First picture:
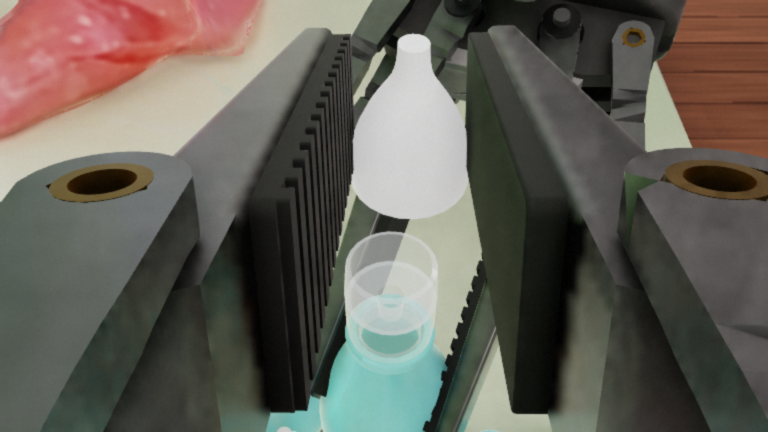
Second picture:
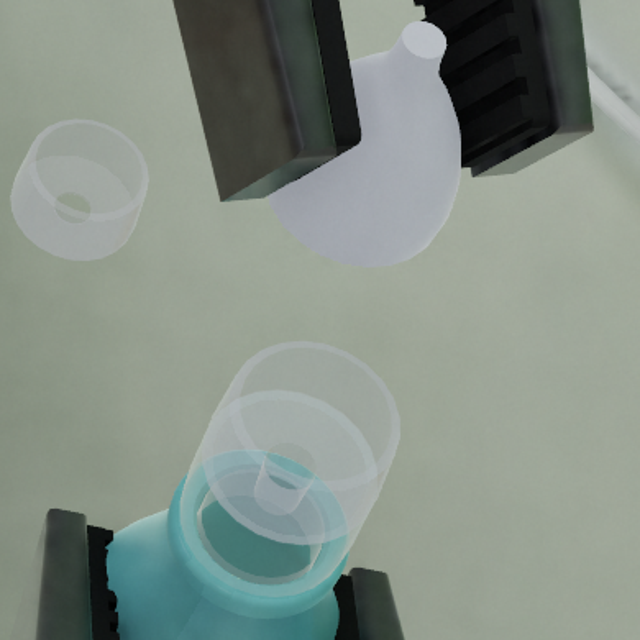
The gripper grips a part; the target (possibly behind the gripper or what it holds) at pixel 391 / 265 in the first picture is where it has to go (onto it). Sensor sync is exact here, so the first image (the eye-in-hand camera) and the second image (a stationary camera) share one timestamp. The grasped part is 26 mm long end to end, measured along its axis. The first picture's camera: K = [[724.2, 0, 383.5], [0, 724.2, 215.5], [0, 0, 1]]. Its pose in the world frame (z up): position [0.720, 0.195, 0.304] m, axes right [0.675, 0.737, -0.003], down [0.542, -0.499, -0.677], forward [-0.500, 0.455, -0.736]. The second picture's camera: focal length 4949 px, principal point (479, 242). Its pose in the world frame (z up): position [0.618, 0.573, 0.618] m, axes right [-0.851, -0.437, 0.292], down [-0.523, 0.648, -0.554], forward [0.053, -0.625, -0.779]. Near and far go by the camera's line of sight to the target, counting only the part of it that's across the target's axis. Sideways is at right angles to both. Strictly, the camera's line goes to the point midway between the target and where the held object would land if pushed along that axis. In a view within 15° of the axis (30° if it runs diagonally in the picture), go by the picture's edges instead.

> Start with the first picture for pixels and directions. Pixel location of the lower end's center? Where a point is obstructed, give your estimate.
(409, 176)
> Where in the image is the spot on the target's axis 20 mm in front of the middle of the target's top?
(392, 197)
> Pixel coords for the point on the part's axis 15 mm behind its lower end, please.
(412, 105)
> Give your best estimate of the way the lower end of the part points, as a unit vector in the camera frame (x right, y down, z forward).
[0.00, 0.67, 0.74]
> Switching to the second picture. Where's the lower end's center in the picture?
(354, 189)
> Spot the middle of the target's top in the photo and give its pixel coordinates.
(316, 413)
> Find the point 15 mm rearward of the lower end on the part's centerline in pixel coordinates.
(393, 105)
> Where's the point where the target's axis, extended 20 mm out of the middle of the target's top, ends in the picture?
(367, 312)
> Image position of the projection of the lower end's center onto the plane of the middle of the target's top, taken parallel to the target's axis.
(271, 360)
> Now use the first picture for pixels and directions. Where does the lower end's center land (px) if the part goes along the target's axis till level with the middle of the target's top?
(405, 293)
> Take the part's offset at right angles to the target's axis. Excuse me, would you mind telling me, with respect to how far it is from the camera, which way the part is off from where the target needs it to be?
Too near the camera
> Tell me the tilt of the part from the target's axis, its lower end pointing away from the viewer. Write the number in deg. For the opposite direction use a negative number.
0.4
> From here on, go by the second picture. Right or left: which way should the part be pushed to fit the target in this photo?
It should be pushed to the right.
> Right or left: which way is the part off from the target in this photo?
It's off to the left.
